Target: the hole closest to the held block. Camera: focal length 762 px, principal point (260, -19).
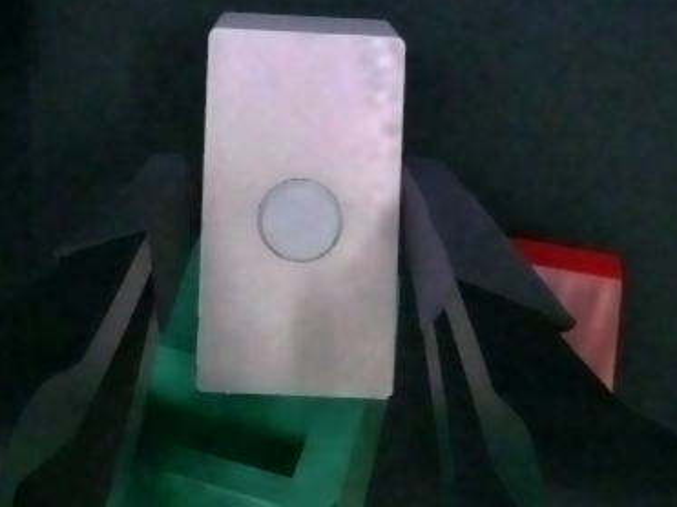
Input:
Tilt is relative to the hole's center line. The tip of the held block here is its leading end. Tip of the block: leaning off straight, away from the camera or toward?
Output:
Toward
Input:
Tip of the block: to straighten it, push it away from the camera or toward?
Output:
Away
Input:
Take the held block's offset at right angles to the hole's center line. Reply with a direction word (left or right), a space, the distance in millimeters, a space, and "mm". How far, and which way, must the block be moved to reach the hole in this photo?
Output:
left 16 mm
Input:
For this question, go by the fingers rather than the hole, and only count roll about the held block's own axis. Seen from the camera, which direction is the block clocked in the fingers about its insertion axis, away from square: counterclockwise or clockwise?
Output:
counterclockwise
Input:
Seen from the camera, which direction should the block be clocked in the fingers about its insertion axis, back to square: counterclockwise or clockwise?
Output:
clockwise
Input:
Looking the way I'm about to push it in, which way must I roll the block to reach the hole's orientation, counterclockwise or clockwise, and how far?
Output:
Clockwise, 16°.
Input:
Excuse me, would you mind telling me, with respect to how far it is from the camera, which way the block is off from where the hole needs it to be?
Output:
Too near the camera
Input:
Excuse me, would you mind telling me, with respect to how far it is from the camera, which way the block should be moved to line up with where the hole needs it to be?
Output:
Farther from the camera
